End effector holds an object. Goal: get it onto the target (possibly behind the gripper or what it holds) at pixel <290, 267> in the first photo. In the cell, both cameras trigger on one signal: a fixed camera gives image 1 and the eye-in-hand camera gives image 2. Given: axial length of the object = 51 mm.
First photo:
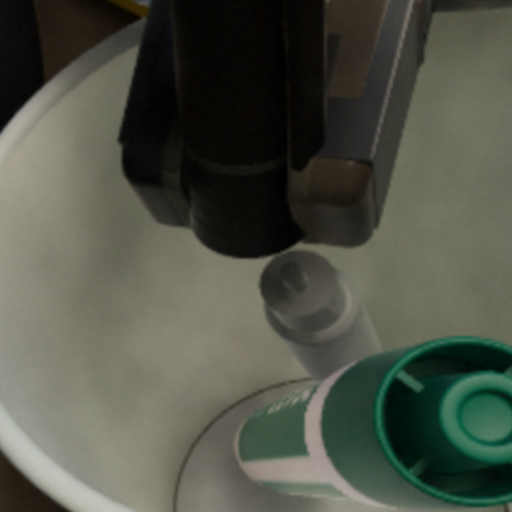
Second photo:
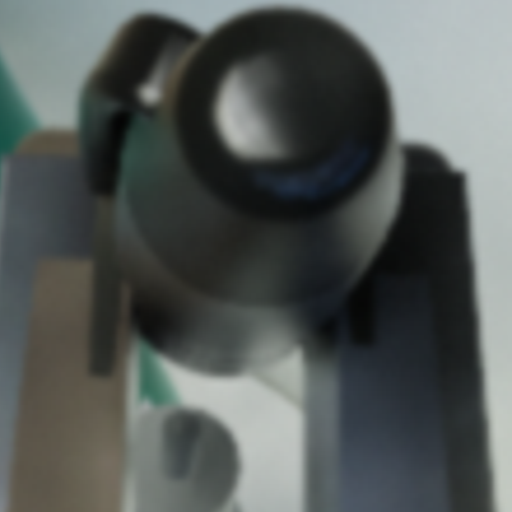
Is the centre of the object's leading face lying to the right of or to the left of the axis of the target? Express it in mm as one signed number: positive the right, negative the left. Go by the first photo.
-3.2
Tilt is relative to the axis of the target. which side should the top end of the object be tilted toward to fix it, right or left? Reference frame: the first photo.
left
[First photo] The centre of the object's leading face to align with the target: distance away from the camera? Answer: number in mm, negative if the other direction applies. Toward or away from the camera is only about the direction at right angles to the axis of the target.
5.1
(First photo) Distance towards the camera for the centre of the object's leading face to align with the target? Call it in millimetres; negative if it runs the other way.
-5.1
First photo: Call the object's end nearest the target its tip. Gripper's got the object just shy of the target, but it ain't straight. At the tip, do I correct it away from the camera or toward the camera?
Away
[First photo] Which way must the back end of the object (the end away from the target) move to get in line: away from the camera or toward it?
Toward it
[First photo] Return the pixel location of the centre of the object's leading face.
[250, 215]
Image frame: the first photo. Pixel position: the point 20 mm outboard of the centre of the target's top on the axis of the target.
[277, 172]
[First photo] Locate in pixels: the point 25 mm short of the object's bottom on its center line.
[242, 39]
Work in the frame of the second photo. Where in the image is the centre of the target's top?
[182, 425]
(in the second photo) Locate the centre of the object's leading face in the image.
[225, 269]
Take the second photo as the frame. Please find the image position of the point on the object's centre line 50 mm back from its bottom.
[281, 103]
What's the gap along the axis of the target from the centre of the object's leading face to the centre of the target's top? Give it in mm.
19.9 mm
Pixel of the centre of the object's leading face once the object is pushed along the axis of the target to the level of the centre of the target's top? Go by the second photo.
[205, 338]
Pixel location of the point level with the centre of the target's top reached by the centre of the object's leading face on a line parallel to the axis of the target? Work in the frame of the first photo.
[266, 305]
